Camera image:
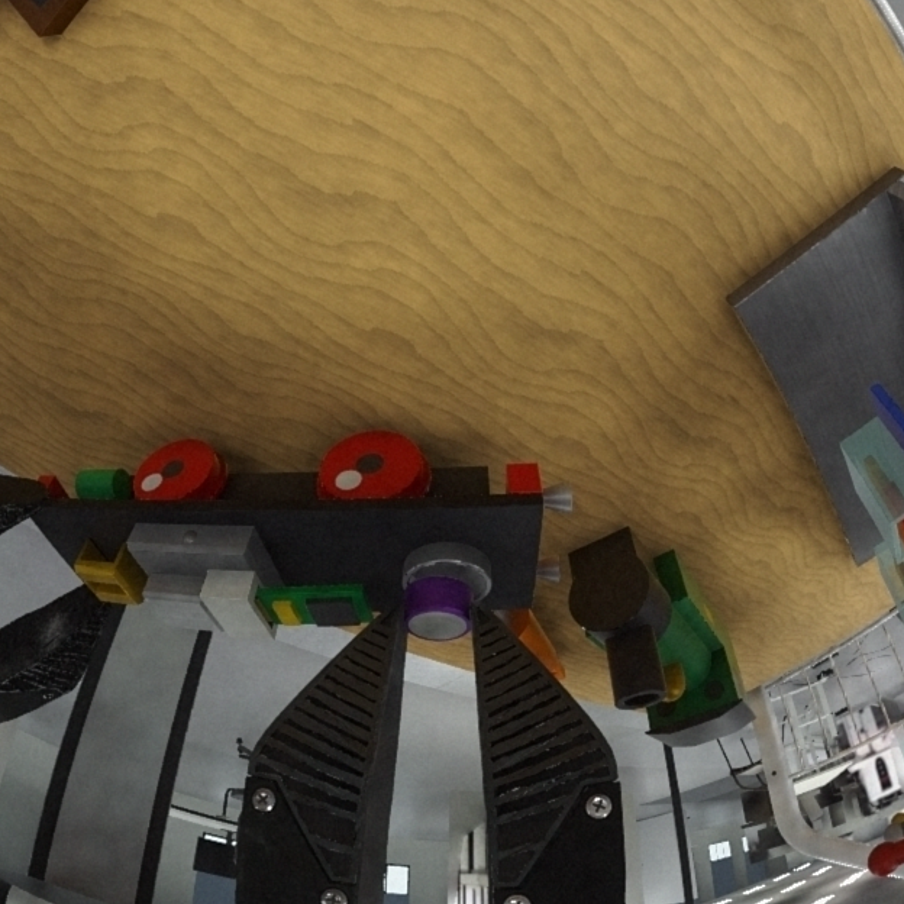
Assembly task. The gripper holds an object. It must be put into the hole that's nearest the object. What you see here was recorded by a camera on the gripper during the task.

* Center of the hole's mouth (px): [446, 586]
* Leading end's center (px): [438, 593]
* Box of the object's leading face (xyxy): [404, 574, 472, 610]
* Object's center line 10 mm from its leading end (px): [437, 626]
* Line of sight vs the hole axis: 57°
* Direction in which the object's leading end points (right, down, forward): [0.02, -0.65, 0.76]
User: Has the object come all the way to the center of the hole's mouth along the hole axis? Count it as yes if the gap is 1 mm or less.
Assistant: Yes
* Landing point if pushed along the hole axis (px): [438, 592]
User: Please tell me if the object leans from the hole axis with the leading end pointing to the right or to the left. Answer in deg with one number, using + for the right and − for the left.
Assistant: 0
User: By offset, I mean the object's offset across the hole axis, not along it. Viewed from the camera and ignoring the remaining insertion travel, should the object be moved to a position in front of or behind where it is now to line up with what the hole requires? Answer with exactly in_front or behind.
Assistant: in_front
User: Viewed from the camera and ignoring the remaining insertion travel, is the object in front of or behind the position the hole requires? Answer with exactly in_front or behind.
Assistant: behind
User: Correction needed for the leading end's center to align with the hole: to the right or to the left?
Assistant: Right
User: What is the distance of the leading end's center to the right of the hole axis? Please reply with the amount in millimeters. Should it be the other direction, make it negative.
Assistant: -2
